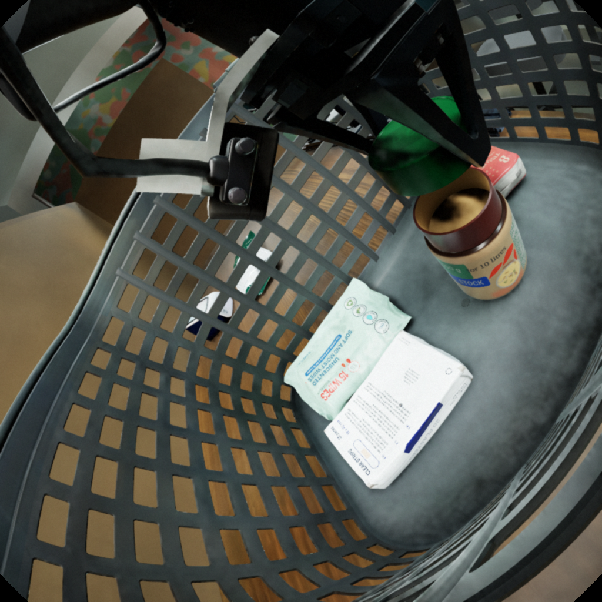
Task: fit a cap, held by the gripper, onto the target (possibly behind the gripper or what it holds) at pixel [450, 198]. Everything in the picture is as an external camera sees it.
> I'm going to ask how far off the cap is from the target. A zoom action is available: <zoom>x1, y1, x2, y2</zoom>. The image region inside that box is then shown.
<zoom>350, 90, 530, 270</zoom>
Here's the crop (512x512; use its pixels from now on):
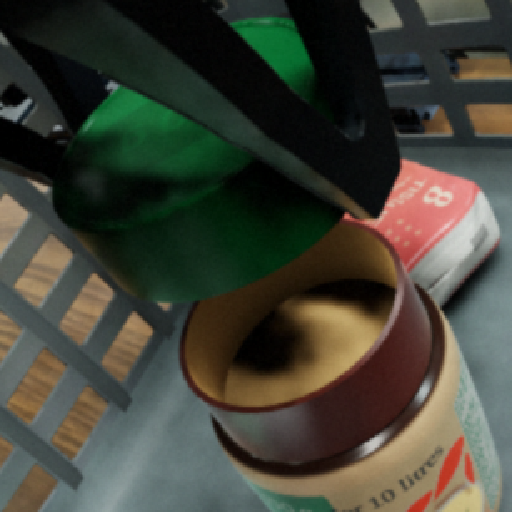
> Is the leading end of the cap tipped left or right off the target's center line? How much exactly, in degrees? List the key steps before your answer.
Leading end at (232, 185)
10 mm back along its center line: (206, 150)
If it were straight, that would be at (206, 150)
The difference has a component of 0.4 px right
At about 4.63 px/mm, that's 0.4 / 4.63 = 0.1 mm
Its upper end leans asin(0.1 / 10) = 1° that way, so its leading end points left
=> 1° left
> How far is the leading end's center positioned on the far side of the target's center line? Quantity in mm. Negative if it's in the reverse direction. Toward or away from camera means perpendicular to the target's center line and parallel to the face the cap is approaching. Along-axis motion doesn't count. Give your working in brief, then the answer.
Leading end at (232, 185), target at (285, 308)
Gap along the axis ≈ 29.7 mm
Pushed straight on, it lands at (298, 280)
Its miss has a component of 15.6 px away from the camera
Scale that way ≈ 2.71 px/mm
Offset = 15.6 / 2.71 = 5.8 mm
=> 5.8
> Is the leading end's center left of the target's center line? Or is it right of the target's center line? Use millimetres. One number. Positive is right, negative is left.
6.3
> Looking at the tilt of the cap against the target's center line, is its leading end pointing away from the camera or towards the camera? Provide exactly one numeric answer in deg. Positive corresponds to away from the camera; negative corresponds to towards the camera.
1
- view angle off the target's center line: 52°
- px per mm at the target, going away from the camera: 2.8
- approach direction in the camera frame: [0.75, 0.44, 0.49]
